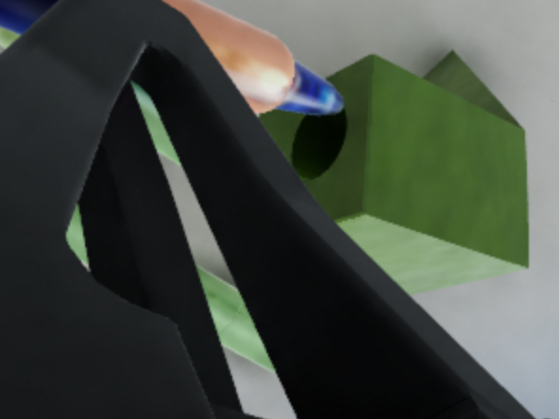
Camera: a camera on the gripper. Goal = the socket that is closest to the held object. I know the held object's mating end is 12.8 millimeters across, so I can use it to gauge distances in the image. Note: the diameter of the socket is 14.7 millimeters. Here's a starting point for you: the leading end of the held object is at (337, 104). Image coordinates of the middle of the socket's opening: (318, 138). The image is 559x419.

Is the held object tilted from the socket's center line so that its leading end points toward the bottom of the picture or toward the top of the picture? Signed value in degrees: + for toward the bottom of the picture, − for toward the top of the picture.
-2

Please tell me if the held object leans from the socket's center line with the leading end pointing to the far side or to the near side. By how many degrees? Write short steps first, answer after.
If it were straight, the held object would be seen about 55° from end-on
It's seen about 44° from end-on
Its back end leans 55 - 44 = 11° to the near side, so its leading end points to the far side
So: 11° to the far side

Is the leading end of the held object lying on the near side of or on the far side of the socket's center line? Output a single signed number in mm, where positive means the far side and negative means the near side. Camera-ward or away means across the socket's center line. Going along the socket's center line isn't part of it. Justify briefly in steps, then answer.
Leading end at (337, 104), socket at (318, 138)
Gap along the axis ≈ 2.8 mm
Pushed straight in, it lands at (349, 109)
Its miss has a component of 17.1 px to the near side
Scale that way ≈ 3.35 px/mm
Offset = 17.1 / 3.35 = 5.1 mm
So: -5.1

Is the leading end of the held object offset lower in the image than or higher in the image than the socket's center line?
higher
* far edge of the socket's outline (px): (297, 128)
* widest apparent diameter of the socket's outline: 85 px
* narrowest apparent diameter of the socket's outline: 48 px
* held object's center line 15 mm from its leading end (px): (274, 80)
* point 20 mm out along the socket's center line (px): (223, 99)
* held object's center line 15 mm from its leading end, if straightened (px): (265, 72)
